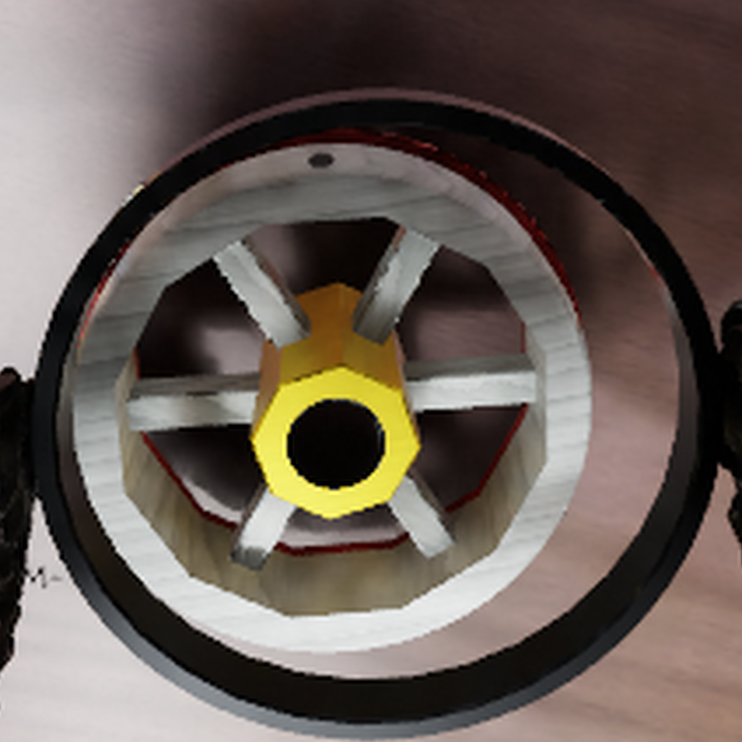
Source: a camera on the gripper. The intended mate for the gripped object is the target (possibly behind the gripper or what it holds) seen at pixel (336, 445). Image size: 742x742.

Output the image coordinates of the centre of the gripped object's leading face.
(379, 409)
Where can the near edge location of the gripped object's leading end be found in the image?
(357, 88)
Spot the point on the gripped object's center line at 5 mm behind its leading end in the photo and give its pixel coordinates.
(381, 435)
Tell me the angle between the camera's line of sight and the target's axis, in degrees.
33
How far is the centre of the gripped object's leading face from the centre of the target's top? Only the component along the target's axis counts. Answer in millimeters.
6.9 mm
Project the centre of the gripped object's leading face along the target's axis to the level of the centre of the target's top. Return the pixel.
(375, 377)
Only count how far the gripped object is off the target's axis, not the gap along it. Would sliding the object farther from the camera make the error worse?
No
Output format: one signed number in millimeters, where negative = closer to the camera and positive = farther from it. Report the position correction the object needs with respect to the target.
8.3
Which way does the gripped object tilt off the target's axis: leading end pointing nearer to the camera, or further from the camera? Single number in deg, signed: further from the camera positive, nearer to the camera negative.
+1
